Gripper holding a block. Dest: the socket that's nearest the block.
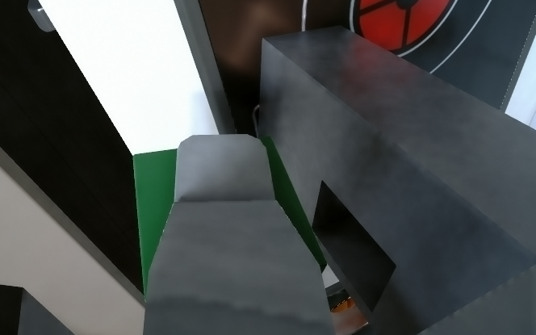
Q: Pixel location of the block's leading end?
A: [286, 220]
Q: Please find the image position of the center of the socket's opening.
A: [346, 243]
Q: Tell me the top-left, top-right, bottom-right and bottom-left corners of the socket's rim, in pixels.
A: [321, 179], [396, 265], [372, 313], [311, 228]
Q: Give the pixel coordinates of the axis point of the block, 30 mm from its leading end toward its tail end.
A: [173, 241]
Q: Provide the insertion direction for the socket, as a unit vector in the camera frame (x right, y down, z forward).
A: [0.94, -0.25, 0.24]
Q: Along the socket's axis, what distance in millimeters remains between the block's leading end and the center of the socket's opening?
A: 27.8 mm
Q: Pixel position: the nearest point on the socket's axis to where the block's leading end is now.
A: [272, 268]
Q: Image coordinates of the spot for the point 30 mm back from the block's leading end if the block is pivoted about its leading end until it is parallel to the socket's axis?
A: [176, 254]
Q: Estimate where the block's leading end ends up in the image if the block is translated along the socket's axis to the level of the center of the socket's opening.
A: [374, 194]
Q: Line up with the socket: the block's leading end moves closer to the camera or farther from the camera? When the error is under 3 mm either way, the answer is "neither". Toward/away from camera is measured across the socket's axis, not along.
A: farther
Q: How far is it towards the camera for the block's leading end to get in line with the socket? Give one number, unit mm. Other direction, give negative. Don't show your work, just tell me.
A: -25.3
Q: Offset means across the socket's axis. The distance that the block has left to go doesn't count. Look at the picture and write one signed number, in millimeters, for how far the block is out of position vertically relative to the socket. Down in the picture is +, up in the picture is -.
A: -11.6 mm
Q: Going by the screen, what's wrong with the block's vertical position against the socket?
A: It's high
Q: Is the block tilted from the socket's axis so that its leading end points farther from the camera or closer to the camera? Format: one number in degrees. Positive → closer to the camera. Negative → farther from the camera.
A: 3
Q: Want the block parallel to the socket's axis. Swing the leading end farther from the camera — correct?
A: yes
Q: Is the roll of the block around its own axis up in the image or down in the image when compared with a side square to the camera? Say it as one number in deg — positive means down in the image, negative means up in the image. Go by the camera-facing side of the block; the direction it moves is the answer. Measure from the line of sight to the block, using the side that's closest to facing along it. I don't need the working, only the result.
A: -31
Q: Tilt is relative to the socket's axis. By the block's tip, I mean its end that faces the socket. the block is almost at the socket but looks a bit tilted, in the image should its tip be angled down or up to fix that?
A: its tip should be angled up.
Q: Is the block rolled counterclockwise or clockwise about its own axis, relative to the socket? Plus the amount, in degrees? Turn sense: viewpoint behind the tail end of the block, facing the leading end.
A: clockwise, 9 degrees
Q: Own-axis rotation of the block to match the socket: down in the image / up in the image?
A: up
